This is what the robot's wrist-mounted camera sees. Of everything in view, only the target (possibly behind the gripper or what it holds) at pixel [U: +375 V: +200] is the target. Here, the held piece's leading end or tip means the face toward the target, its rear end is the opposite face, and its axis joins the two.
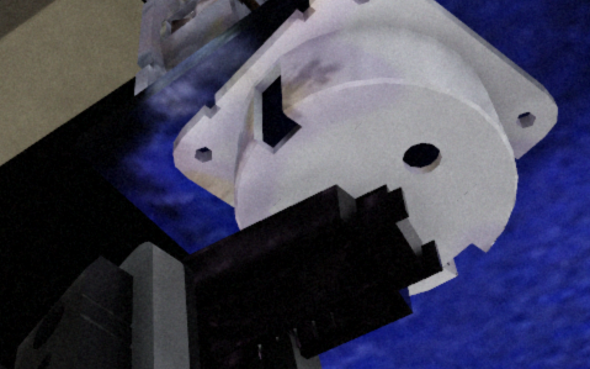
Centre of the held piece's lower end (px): (291, 268)
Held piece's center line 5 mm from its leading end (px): (293, 293)
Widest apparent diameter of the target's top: 286 px
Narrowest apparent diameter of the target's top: 222 px
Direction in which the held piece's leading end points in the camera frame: [0.01, -0.50, 0.86]
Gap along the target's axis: 18 mm
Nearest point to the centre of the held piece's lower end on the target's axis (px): (392, 284)
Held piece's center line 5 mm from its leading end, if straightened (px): (293, 295)
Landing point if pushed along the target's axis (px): (284, 184)
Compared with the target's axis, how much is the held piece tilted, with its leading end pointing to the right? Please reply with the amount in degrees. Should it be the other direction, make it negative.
+1
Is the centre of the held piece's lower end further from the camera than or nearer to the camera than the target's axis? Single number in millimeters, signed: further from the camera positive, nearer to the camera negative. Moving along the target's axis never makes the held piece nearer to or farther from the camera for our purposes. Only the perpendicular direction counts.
-5
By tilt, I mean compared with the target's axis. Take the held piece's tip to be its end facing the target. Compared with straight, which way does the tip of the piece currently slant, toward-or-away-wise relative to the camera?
Away from the camera
